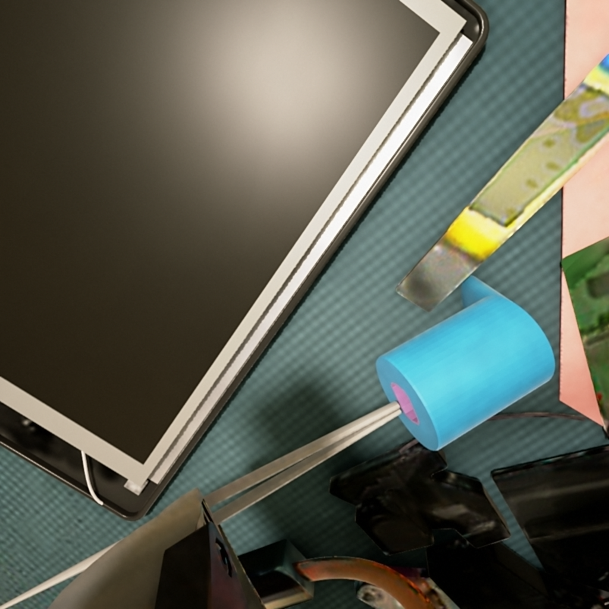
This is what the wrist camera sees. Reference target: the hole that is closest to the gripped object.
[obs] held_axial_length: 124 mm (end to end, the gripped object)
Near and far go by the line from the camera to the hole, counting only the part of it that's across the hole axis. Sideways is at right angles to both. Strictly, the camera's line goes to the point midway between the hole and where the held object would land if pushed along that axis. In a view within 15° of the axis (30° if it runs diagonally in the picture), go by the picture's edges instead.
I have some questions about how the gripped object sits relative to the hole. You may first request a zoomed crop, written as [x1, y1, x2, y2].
[310, 340, 450, 480]
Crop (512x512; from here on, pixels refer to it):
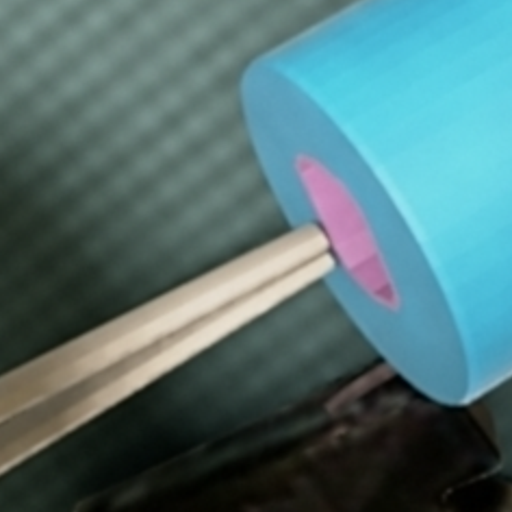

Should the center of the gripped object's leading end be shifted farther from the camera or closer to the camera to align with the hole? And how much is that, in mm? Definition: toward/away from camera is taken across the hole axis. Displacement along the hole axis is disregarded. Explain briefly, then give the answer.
Leading end at (322, 244), hole at (346, 231)
Gap along the axis ≈ 0.8 mm
Pushed straight in, it lands at (331, 239)
Its miss has a component of 16.7 px farther from the camera
Scale that way ≈ 3.47 px/mm
Offset = 16.7 / 3.47 = 4.8 mm
So: closer, 4.8 mm

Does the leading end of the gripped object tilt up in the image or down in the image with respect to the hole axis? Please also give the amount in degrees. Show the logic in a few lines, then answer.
Leading end at (322, 244)
20 mm back along its center line: (97, 370)
If it were straight, that would be at (100, 376)
The difference has a component of 6.6 px up in the image
At about 14.03 px/mm, that's 6.6 / 14.03 = 0.5 mm
Its back end leans asin(0.5 / 20) = 1° that way, so its leading end points down in the image
So: down, 1 degree

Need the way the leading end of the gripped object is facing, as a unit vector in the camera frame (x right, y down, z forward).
[0.89, -0.43, 0.18]

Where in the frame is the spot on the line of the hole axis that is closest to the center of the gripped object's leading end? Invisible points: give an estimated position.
(337, 236)

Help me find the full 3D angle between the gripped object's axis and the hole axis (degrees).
1 degree
